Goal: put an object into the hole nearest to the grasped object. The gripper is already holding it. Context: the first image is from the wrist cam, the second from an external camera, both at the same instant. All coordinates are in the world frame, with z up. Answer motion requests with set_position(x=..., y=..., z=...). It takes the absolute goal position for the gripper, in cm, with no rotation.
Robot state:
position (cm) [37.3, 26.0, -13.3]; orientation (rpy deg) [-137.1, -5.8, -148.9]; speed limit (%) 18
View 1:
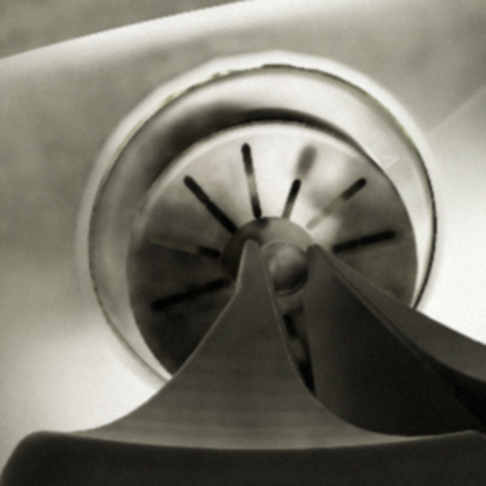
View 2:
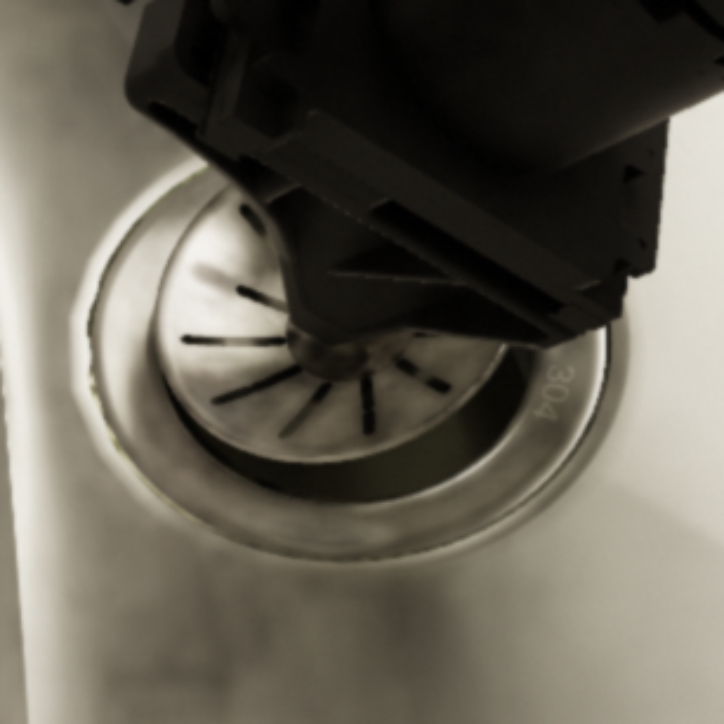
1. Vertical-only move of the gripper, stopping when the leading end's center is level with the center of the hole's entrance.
set_position(x=37.3, y=26.0, z=-13.8)

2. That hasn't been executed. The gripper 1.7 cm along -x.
set_position(x=35.6, y=26.0, z=-13.3)
